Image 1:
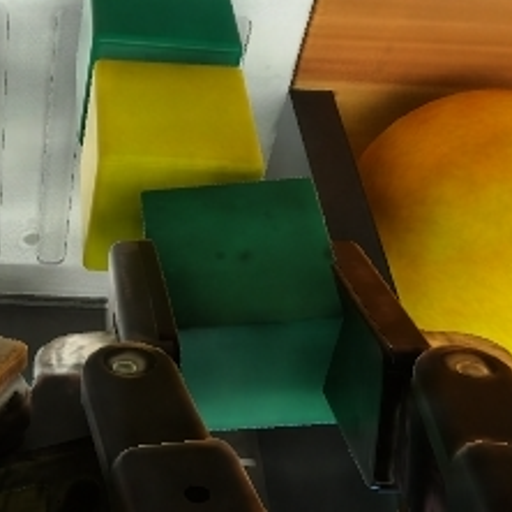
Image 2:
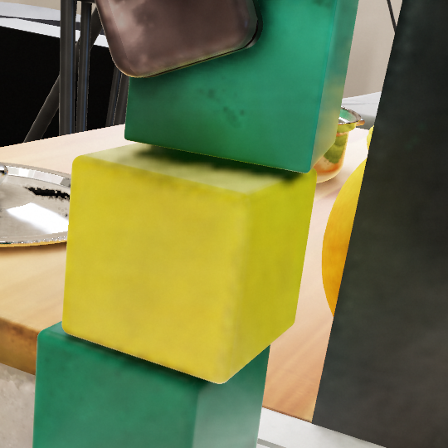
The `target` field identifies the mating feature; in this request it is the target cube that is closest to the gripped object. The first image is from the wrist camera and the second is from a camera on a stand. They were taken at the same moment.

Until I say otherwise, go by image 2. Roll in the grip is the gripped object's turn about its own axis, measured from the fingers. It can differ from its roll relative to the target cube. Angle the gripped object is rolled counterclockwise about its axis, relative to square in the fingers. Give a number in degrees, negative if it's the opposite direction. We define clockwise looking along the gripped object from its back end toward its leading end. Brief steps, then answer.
Across its leading end, its midline runs from (154, 127) to (323, 158)
Square in the fingers, that would run from (158, 126) to (321, 159)
So it's rolled about 7° counterclockwise
So: 7
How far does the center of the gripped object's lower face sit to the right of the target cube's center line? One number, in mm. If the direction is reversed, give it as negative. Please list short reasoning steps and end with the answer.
Leading end at (237, 142), target cube at (202, 159)
Gap along the axis ≈ 1.7 mm
Pushed straight on, it lands at (235, 152)
Its miss has a component of 31.7 px right
Scale that way ≈ 6.19 px/mm
Offset = 31.7 / 6.19 = 5.1 mm
So: 5.1
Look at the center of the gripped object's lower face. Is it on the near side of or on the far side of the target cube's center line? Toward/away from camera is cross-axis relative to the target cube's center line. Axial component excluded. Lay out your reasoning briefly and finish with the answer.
Image 2: leading end at (237, 142), target cube at (202, 159)
Image 1: leading end at (226, 238), target cube at (169, 225)
Let g be the gap along the axis, d the offset away from image 2's camera, and s the offset to the right in image 2
s ≈ 5.1 mm
In image 2 it looks 3.6 mm out along the axis: 0.98 g + 0.21 d = 3.6
In image 1 it looks 9.8 mm across the axis (right is positive): 0.98 d + 0.21 s = 9.8
Solving: g = 1.8 mm, d = 8.9 mm
So: far side
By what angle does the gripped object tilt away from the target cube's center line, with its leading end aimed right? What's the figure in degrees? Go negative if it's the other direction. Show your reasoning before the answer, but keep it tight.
Leading end at (237, 142)
10 mm back along its center line: (245, 82)
If it were straight, that would be at (245, 82)
The difference has a component of 0.1 px left
At about 6.14 px/mm, that's 0.1 / 6.14 = 0.0 mm
Its back end leans asin(0.0 / 10) = 0° that way
So: 0
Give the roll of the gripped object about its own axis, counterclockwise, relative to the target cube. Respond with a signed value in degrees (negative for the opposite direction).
11
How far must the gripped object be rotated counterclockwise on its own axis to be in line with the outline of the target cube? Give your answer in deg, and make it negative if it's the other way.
-11
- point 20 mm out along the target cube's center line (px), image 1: (180, 316)
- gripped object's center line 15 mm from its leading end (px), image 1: (238, 306)
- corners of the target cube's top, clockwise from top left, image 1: (98, 162), (266, 171), (233, 281), (82, 274)
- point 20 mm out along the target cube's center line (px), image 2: (219, 29)
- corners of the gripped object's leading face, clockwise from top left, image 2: (122, 140), (180, 116), (335, 144), (308, 174)
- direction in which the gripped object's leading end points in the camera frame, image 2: [-0.14, 0.95, 0.30]
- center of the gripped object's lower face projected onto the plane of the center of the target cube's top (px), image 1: (224, 231)
